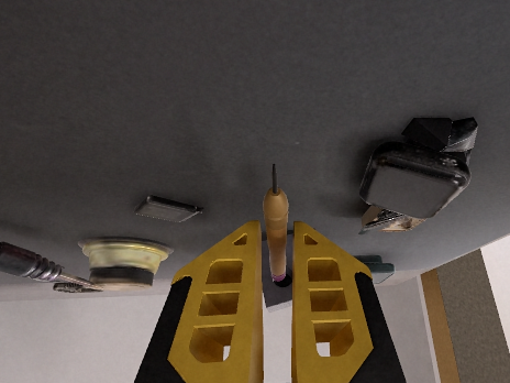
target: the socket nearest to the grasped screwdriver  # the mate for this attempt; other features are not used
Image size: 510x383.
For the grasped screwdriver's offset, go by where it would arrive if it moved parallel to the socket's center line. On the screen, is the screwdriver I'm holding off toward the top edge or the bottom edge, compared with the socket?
bottom
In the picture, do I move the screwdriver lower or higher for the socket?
Move it higher in the picture.
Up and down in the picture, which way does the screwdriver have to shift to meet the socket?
Up
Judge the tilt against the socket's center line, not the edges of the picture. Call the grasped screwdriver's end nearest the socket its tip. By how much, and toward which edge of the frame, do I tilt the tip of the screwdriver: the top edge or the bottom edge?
9° toward the top edge
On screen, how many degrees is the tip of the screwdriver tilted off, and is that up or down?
9°, down
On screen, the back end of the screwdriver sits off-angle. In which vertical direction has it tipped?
Up
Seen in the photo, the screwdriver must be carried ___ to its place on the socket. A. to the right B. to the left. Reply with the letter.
A
